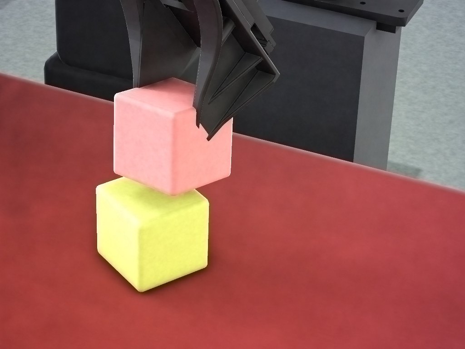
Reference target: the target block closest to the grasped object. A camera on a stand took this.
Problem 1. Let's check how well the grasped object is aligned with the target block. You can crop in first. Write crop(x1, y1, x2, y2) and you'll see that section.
crop(0, 0, 260, 260)
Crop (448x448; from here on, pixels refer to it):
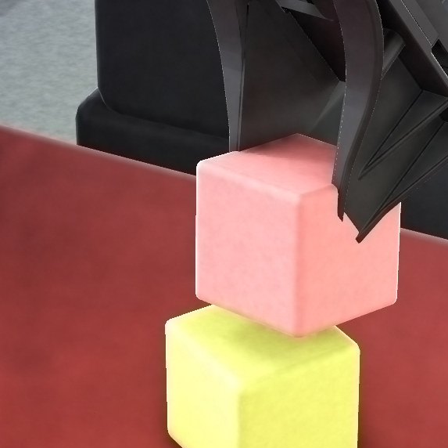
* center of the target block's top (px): (261, 331)
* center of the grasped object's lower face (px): (296, 302)
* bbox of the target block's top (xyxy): [164, 279, 359, 388]
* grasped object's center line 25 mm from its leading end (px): (297, 245)
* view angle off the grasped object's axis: 68°
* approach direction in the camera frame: [-0.03, 0.84, 0.54]
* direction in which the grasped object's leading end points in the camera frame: [-0.04, 0.93, 0.37]
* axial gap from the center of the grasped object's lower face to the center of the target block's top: 12.3 mm
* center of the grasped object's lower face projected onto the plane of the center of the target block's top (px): (295, 326)
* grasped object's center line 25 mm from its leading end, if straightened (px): (296, 251)

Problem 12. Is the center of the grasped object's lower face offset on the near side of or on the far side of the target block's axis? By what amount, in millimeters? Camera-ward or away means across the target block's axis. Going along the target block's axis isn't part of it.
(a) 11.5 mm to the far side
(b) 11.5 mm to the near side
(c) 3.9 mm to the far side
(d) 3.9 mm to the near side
c

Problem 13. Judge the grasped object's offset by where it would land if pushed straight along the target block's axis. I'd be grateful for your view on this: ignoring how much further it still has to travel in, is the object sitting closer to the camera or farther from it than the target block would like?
farther

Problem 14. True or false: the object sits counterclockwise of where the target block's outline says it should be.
True.

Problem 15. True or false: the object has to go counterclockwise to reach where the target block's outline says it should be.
False.

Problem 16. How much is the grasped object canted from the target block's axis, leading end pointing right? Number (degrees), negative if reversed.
-1

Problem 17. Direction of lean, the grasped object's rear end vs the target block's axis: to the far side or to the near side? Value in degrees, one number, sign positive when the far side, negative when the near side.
11

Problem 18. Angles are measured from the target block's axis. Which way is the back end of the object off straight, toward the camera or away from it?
Away from the camera, by 11°.
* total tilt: 11°
